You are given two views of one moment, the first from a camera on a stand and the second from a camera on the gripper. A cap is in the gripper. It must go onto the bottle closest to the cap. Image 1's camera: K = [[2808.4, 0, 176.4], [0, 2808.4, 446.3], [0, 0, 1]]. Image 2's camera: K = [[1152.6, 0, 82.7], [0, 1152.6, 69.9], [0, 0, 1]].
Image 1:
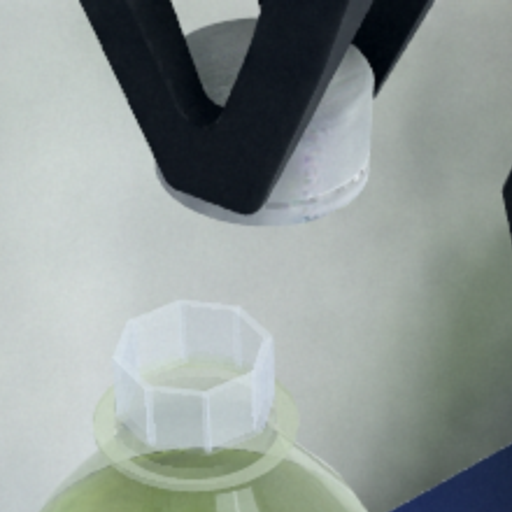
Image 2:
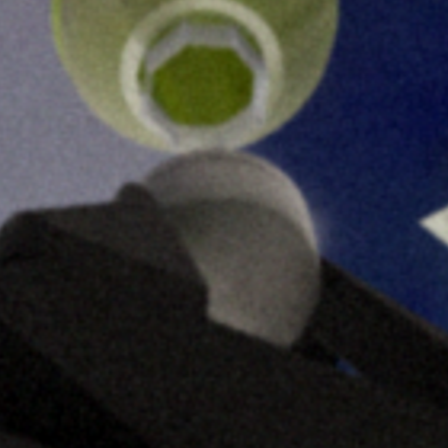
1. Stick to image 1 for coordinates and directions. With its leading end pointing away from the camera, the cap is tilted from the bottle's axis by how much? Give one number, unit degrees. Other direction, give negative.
0.0
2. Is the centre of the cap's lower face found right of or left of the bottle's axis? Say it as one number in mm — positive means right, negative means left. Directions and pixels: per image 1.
11.4
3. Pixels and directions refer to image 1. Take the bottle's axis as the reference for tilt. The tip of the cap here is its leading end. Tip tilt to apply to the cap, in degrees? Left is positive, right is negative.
-3.6°
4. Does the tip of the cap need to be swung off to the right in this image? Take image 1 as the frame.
Yes.
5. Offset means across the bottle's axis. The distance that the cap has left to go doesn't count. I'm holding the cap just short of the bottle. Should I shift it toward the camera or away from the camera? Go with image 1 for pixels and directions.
I should shift it away from the camera.
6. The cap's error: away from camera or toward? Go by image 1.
Toward the camera.
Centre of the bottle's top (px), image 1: (192, 347)
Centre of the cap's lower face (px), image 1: (261, 164)
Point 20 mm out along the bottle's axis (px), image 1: (186, 240)
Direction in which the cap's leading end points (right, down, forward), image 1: [-0.02, 0.77, 0.64]
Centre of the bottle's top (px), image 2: (204, 97)
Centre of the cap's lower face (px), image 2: (214, 234)
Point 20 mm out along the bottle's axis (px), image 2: (207, 137)
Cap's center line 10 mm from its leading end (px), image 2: (217, 267)
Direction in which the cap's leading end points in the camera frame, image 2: [0.06, -0.37, 0.93]
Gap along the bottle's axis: 33.7 mm
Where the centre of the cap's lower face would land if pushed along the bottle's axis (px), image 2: (206, 154)
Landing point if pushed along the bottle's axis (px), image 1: (267, 349)
